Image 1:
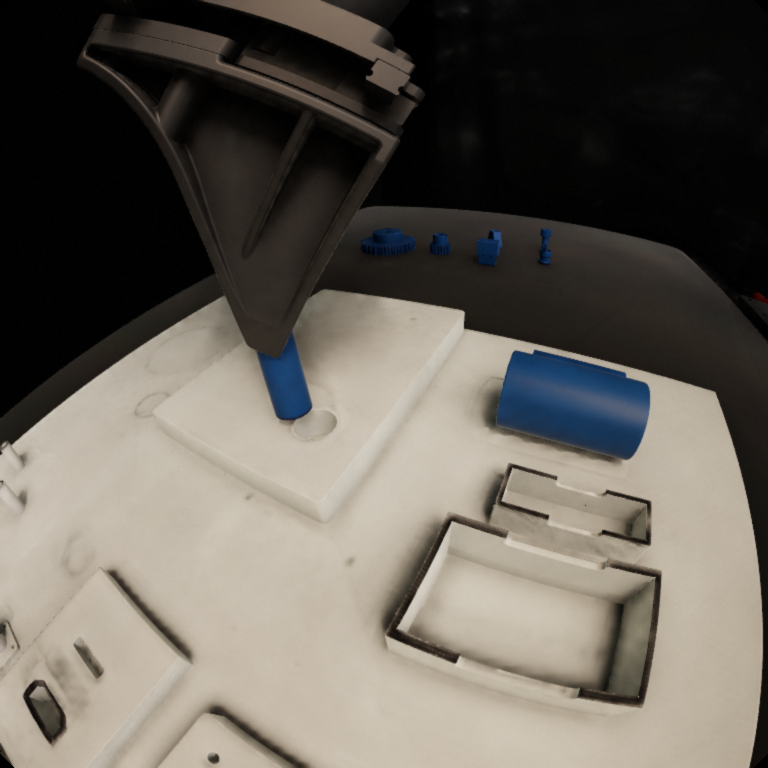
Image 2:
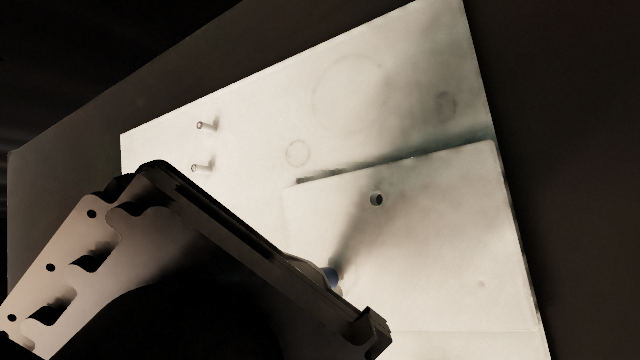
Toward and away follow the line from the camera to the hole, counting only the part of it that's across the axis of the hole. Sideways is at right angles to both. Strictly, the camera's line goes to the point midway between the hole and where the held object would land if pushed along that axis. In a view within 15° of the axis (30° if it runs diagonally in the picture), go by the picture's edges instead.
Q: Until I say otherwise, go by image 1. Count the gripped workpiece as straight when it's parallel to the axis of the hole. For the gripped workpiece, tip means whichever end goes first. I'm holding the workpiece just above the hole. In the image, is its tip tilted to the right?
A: Yes

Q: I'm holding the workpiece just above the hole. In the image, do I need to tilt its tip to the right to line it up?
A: No

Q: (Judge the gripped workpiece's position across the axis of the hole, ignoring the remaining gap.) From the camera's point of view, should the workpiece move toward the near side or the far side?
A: Toward the near side.

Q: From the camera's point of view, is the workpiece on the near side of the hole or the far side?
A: The far side.

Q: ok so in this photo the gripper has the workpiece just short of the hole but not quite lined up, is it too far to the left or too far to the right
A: too far to the left

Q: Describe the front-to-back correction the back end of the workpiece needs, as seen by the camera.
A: Leaning toward the camera

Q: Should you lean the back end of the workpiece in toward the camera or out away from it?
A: toward
